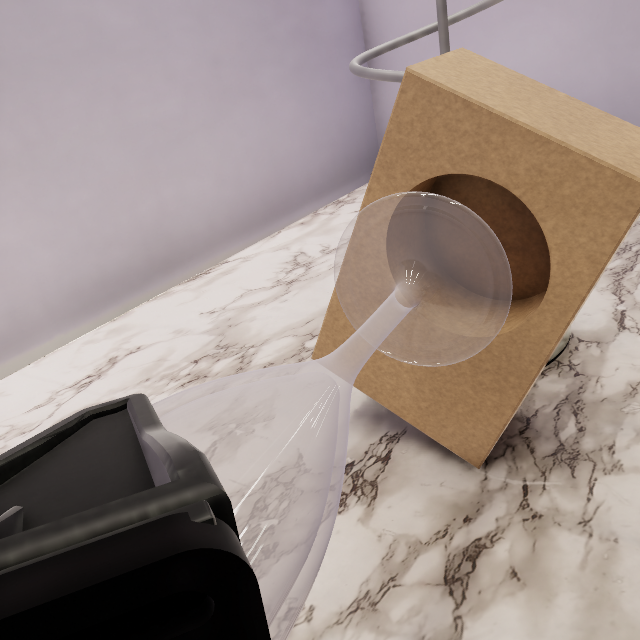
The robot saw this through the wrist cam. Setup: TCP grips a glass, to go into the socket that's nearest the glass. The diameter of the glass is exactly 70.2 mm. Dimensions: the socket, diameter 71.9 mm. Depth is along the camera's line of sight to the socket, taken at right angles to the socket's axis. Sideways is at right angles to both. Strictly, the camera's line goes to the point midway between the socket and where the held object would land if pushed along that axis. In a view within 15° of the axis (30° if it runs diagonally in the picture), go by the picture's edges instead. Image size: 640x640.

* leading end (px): x=419, y=281
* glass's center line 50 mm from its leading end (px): x=372, y=332
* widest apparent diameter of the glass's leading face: 183 px
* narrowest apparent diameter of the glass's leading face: 165 px
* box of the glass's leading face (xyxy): [336, 190, 513, 363]
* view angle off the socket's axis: 32°
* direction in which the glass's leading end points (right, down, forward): [0.42, -0.38, 0.82]
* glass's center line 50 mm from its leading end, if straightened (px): x=353, y=339
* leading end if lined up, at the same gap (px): x=430, y=288
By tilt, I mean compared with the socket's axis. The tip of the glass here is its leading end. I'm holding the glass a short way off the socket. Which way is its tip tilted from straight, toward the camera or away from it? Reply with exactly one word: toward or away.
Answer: away
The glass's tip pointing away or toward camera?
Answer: away
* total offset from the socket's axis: 5 mm
